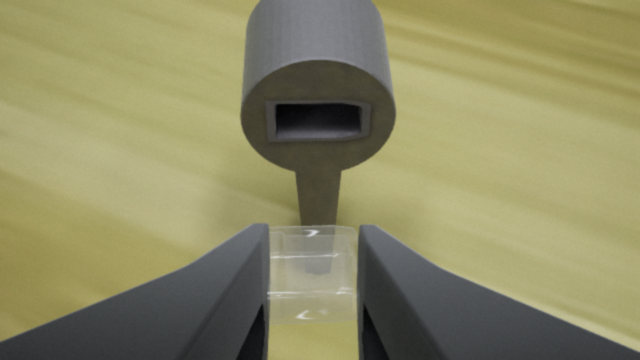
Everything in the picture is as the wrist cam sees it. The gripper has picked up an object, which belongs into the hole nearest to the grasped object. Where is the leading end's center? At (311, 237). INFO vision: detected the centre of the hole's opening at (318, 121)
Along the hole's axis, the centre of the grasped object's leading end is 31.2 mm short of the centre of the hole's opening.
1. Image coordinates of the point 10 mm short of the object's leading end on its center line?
(312, 280)
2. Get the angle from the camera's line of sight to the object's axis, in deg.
46
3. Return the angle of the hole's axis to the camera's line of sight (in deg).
42
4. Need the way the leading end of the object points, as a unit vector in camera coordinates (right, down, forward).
[-0.01, -0.67, 0.74]
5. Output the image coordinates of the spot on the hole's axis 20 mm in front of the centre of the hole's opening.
(321, 192)
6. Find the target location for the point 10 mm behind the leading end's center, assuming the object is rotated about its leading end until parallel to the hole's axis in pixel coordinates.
(313, 283)
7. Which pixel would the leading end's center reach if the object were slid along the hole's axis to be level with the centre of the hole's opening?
(308, 118)
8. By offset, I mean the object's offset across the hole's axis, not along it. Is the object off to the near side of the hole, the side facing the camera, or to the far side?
near
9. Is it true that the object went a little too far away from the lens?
No
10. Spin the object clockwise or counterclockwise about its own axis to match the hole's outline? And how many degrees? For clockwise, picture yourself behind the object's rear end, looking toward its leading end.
2° clockwise
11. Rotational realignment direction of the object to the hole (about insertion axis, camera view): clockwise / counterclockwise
clockwise
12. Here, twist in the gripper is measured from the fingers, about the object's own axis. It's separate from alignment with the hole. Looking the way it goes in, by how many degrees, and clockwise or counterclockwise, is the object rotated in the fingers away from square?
It's rotated 2° counterclockwise away from square.
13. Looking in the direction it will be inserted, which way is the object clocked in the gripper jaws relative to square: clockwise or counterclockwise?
Counterclockwise
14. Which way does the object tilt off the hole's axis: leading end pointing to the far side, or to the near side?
far side
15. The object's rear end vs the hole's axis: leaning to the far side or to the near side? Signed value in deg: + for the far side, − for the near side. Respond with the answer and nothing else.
-5
